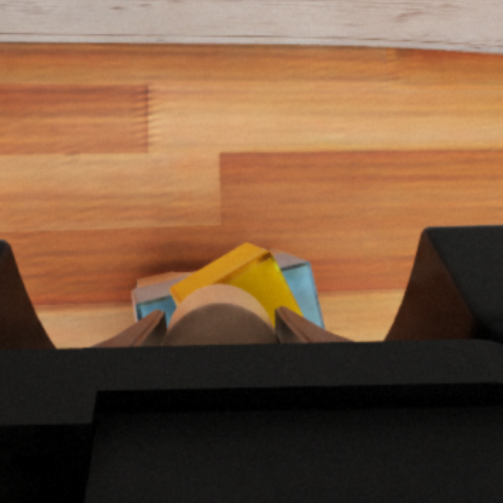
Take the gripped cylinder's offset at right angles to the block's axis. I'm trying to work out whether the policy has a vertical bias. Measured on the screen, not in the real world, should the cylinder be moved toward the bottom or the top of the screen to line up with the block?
Top
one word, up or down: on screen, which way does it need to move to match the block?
up
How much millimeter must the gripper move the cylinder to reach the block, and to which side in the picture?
9.6 mm to the right
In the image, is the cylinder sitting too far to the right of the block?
No
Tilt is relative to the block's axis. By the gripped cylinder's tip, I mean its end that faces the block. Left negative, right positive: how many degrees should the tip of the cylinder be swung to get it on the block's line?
-11.0°
